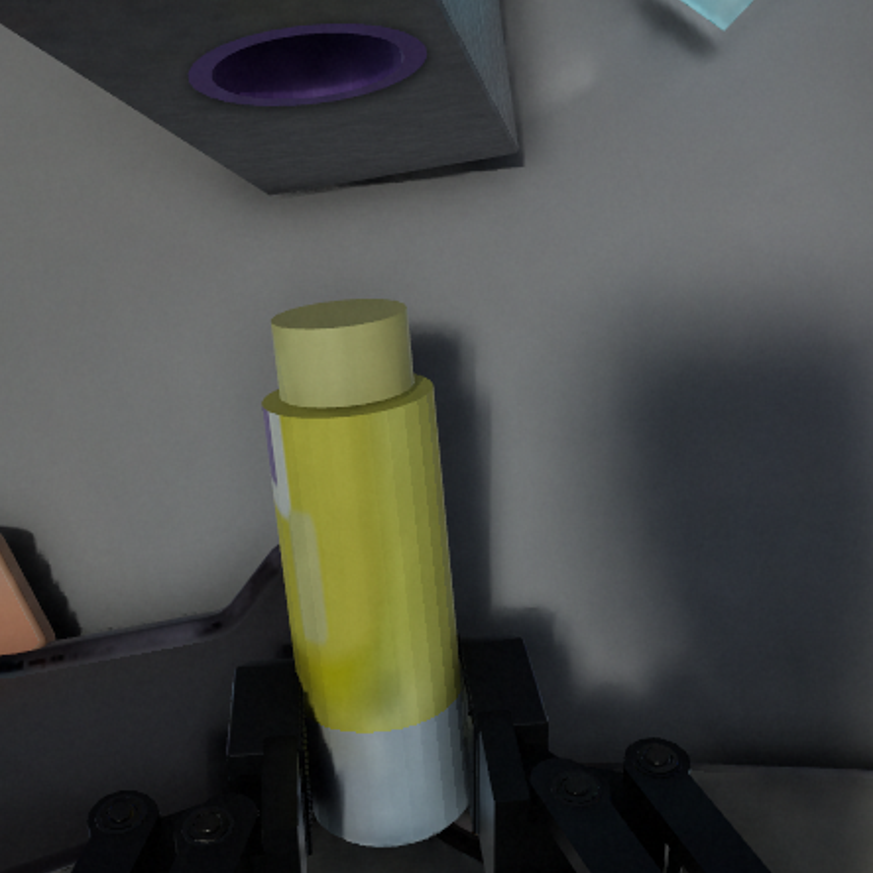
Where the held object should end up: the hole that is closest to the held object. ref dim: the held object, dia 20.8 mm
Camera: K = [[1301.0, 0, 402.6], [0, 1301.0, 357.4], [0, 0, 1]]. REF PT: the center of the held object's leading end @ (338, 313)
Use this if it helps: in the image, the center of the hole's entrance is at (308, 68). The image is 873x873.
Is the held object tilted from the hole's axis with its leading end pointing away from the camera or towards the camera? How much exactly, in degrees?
towards, 19°

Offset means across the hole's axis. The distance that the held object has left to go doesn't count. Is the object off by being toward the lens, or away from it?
Away from the lens, 10.8 mm.

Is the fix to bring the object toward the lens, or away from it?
Toward the lens, 10.8 mm.
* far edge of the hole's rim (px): (311, 97)
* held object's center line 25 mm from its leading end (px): (360, 511)
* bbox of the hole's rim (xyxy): [212, 32, 403, 99]
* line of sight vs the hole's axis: 71°
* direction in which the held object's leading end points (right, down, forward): [-0.10, -0.97, -0.23]
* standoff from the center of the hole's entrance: 26.5 mm
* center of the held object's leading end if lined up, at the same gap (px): (335, 299)
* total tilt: 19°
